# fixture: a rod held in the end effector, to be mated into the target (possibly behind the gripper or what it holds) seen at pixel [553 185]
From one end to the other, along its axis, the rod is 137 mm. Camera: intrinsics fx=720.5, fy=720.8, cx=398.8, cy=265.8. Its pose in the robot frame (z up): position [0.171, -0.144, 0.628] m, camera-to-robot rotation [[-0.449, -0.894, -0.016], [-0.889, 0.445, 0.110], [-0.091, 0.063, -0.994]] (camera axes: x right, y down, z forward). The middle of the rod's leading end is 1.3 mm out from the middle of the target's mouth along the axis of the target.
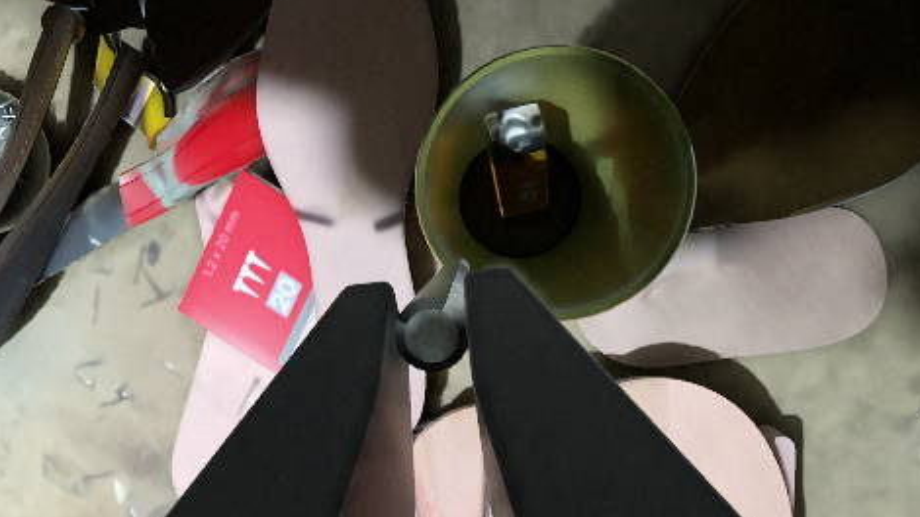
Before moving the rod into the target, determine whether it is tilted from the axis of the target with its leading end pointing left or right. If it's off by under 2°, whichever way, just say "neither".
neither
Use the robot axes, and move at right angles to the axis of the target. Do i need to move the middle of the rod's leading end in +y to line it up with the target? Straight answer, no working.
no
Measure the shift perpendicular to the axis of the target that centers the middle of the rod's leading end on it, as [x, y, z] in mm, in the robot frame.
[8.2, -32.3, 0.0]
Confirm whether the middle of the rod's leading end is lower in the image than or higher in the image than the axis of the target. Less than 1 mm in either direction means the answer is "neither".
lower
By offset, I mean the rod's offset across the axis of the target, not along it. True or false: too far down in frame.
True
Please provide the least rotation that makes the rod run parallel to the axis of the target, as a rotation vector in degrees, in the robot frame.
[0, -1, 0]
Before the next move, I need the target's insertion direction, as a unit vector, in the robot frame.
[0.00, 0.00, -1.00]
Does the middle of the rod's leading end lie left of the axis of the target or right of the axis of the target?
left
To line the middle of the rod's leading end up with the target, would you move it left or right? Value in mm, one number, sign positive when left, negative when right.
-25
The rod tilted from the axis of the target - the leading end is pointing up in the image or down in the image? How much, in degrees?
1° down
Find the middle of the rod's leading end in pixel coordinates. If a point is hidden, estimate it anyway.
(458, 267)
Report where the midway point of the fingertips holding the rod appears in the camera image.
(441, 300)
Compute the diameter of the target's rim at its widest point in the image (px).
268
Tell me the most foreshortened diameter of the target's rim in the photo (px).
261
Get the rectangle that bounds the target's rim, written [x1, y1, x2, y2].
[422, 51, 688, 314]
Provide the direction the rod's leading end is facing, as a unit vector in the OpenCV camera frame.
[0.10, -0.04, 0.99]
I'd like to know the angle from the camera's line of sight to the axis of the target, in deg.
7
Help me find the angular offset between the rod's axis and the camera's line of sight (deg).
2
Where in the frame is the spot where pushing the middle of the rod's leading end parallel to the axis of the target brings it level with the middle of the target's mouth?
(458, 266)
